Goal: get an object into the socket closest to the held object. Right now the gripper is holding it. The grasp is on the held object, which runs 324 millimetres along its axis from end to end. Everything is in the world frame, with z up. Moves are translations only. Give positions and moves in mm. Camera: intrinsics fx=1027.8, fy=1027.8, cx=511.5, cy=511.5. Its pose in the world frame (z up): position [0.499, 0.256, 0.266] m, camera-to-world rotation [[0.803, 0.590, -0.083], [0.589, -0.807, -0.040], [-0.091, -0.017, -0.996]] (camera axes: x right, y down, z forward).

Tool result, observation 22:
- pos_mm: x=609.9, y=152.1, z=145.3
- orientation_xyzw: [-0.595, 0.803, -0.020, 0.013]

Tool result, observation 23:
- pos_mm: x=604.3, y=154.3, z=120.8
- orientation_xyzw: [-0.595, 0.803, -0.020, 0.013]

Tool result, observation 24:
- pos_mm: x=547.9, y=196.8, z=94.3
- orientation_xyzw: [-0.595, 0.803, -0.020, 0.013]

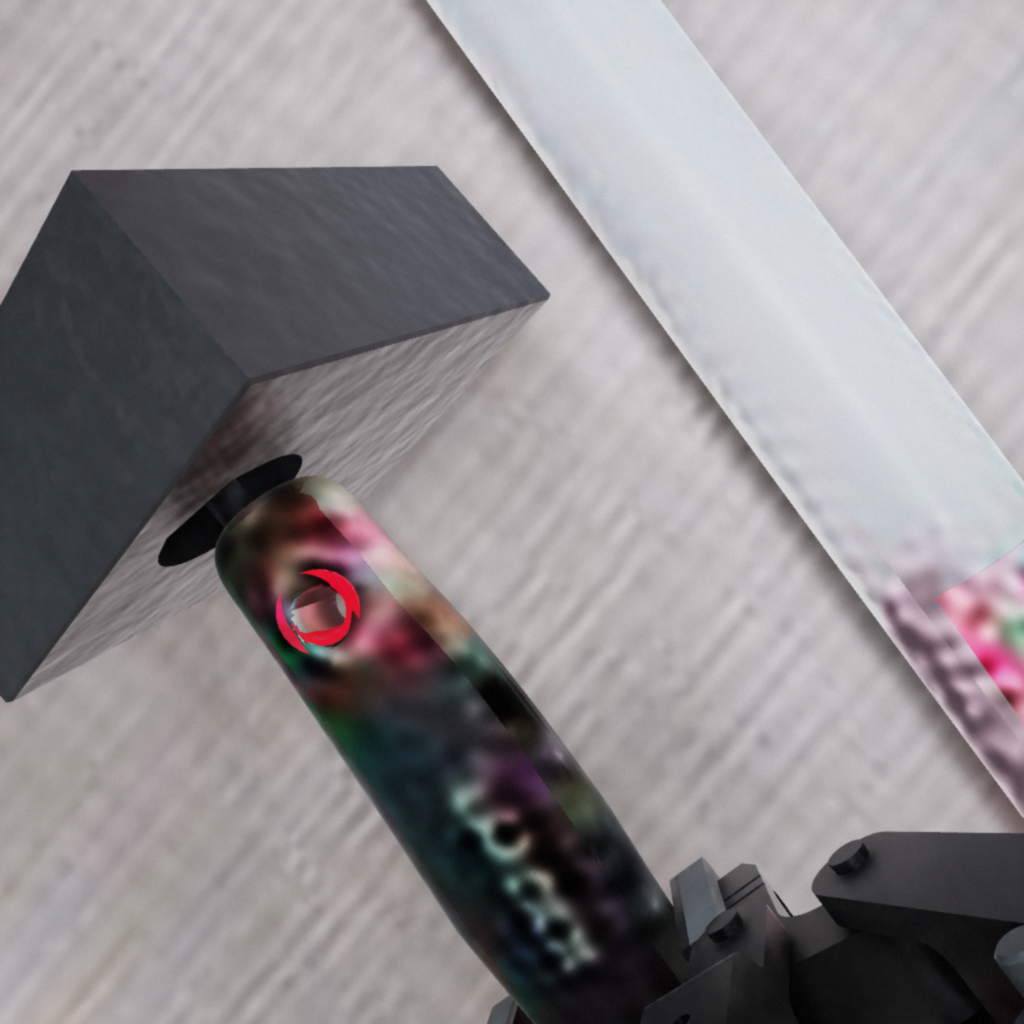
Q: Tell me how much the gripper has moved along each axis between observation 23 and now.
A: x=-56.4, y=42.5, z=-26.5

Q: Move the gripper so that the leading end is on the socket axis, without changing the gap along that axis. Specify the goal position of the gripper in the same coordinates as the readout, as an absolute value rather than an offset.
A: x=547.1, y=193.2, z=94.7

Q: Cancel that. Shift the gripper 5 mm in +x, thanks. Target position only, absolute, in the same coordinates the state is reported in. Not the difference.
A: x=552.9, y=196.8, z=94.3
